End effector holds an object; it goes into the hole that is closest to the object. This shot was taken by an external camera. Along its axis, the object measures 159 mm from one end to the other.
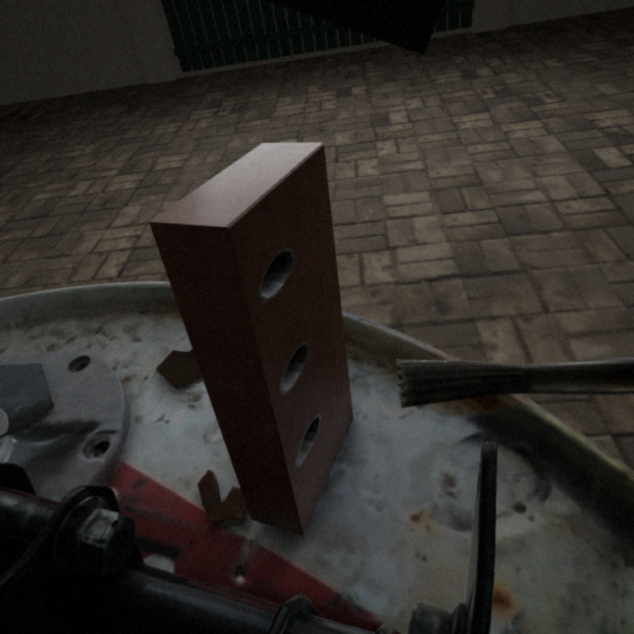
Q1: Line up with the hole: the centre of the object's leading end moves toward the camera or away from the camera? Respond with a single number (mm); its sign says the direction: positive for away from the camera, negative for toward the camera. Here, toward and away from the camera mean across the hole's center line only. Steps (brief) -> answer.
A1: Leading end at (395, 382), hole at (295, 367)
Gap along the axis ≈ 30.2 mm
Pushed straight in, it lands at (291, 363)
Its miss has a component of 4.2 px toward the camera
Scale that way ≈ 1.37 px/mm
Offset = 4.2 / 1.37 = 3.1 mm
Answer: 3.1
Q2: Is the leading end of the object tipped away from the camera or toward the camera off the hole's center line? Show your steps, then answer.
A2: If it were straight, the object would be seen about 79° from end-on
It's seen about 87° from end-on
Its rear end leans 87 - 79 = 8° away from the camera, so its leading end points toward the camera
Answer: toward
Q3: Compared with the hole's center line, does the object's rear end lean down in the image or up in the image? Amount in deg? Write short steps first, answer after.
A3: Leading end at (395, 382)
50 mm back along its center line: (606, 381)
If it were straight, that would be at (614, 421)
The difference has a component of 39.1 px up in the image
At about 4.32 px/mm, that's 39.1 / 4.32 = 9.1 mm
Its rear end leans asin(9.1 / 50) = 10° that way, so its leading end points down in the image
Answer: up, 10°
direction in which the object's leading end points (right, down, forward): [-0.98, 0.03, 0.21]
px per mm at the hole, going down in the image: 3.5
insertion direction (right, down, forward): [-0.92, -0.13, 0.36]
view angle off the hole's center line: 67°
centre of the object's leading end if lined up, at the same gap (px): (397, 385)
